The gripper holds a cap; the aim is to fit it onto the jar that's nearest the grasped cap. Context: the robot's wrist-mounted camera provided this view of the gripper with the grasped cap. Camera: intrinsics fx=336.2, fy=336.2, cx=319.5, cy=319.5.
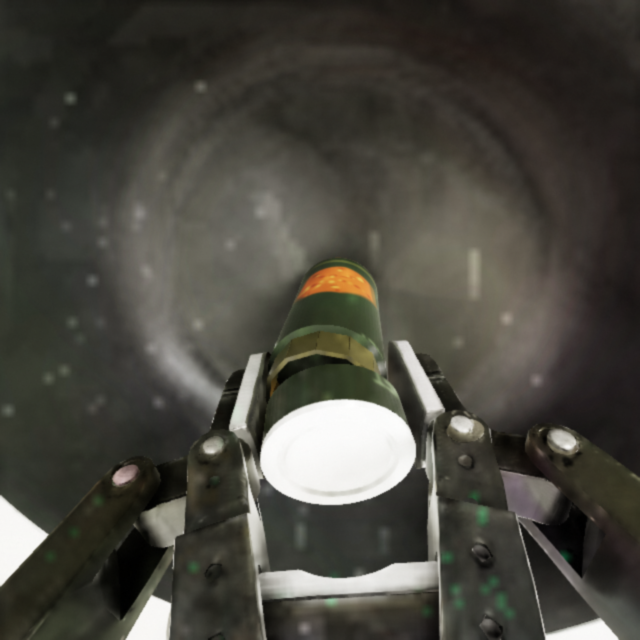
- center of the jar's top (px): (323, 401)
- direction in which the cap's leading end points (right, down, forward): [-0.04, -0.51, 0.86]
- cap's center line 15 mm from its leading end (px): (338, 462)

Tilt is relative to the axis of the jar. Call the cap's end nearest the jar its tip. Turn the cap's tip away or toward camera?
away

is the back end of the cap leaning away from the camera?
yes
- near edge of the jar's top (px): (329, 350)

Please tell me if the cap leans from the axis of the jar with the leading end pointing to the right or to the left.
left

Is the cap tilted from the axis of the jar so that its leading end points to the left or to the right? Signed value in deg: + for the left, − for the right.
9.3

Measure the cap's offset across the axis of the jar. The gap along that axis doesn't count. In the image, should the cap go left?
Yes

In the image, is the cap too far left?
No

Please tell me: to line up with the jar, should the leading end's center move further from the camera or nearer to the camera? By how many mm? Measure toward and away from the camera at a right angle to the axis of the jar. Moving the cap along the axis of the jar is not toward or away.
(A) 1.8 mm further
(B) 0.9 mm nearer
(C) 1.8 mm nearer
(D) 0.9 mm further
C

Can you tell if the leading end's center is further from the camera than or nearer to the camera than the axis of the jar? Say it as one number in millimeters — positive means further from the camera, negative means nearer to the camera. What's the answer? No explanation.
1.8
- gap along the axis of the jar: 4.3 mm
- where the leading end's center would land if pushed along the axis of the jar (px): (335, 407)
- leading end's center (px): (333, 417)
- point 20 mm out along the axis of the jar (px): (314, 454)
